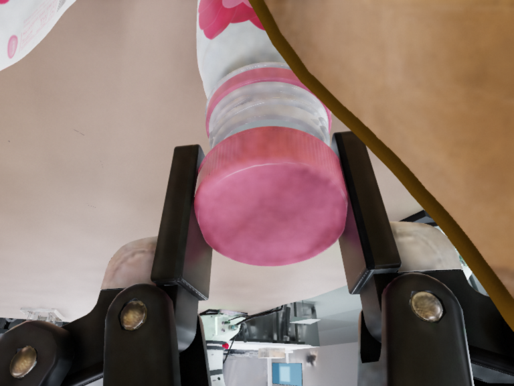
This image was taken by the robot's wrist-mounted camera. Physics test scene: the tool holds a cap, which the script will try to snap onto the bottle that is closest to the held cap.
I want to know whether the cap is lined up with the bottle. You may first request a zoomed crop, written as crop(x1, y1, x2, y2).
crop(150, 50, 370, 270)
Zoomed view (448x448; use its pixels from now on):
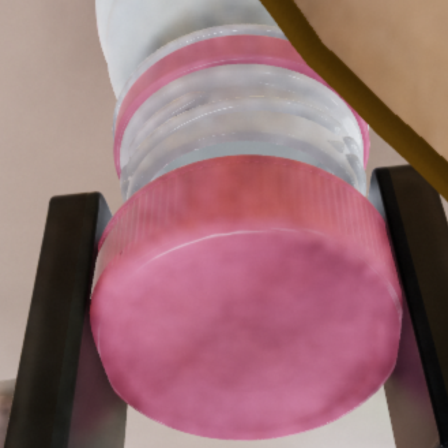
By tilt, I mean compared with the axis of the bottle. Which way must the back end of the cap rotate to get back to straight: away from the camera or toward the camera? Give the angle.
Away from the camera, 15.5°
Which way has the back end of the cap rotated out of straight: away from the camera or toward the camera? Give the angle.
Toward the camera, 15.5°
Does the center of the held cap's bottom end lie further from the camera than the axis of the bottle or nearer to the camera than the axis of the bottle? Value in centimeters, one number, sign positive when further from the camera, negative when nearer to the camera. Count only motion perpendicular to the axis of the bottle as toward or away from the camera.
-0.04
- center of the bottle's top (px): (242, 220)
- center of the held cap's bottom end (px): (244, 289)
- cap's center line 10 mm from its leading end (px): (246, 342)
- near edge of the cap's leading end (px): (239, 153)
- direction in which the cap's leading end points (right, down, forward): [0.01, -0.67, 0.75]
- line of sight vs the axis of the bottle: 50.2°
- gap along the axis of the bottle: 1.26 cm
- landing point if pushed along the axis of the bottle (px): (242, 218)
